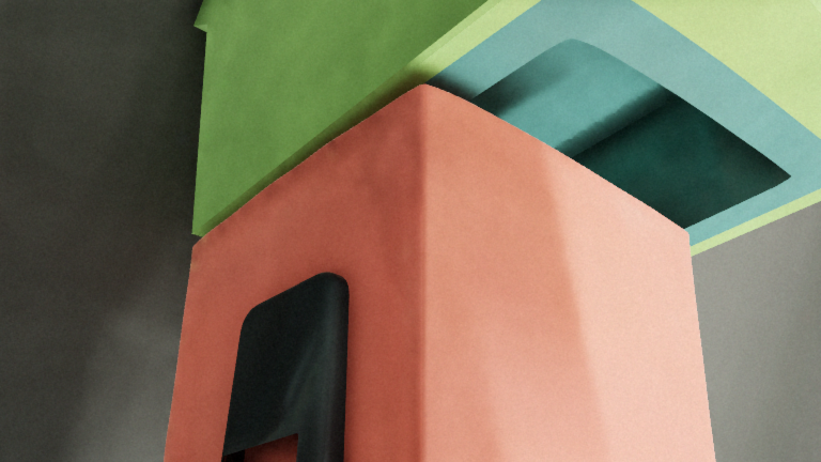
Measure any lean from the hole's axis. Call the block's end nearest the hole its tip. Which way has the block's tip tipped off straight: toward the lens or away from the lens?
Away from the lens, by 2°.
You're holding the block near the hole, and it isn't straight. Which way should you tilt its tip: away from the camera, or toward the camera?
toward
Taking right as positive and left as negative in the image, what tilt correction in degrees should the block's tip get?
-4°
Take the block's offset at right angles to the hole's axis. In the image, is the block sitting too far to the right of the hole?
No
